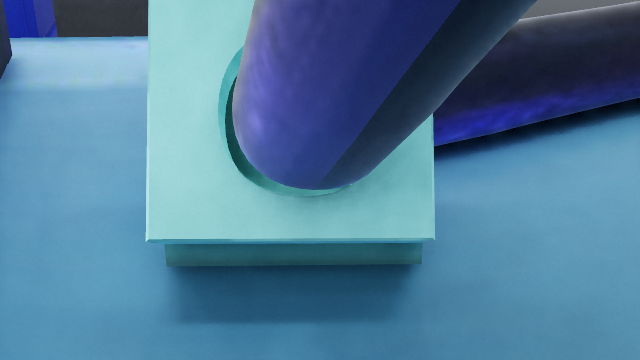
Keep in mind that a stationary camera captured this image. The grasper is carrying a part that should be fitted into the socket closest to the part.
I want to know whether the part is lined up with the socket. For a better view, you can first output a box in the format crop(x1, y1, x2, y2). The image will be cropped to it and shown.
crop(100, 0, 440, 340)
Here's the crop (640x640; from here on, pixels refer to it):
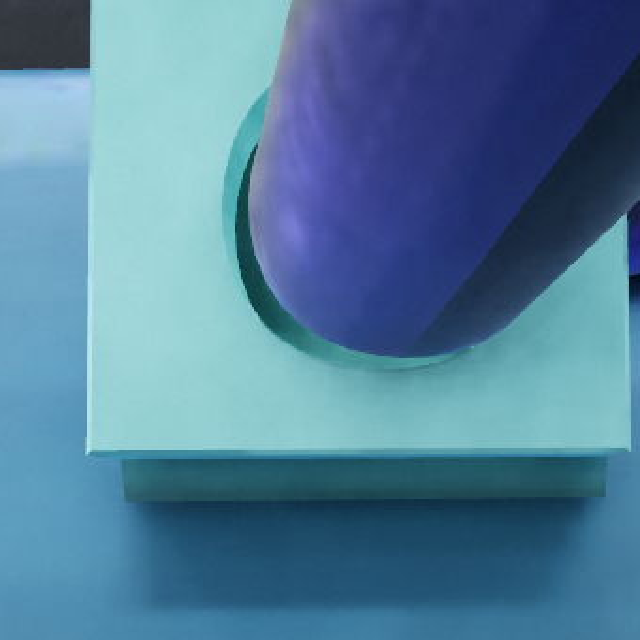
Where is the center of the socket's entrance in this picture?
(383, 206)
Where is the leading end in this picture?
(400, 210)
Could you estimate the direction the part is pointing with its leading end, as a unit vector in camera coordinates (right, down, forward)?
[-0.16, 0.20, 0.97]
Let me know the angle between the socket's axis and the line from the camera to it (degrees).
10
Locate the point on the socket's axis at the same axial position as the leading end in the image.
(381, 188)
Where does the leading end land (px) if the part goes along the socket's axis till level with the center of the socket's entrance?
(400, 226)
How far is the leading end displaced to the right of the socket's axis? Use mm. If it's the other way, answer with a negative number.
+2.0
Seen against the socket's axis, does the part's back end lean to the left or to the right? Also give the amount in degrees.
9 degrees right
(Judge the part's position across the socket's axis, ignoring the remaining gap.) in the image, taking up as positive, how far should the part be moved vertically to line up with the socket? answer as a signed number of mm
+2.4 mm
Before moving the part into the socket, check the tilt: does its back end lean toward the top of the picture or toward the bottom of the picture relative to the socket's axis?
Up
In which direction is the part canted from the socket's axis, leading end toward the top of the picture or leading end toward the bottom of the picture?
Down
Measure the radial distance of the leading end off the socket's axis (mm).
3.1
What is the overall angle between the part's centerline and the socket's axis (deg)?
11
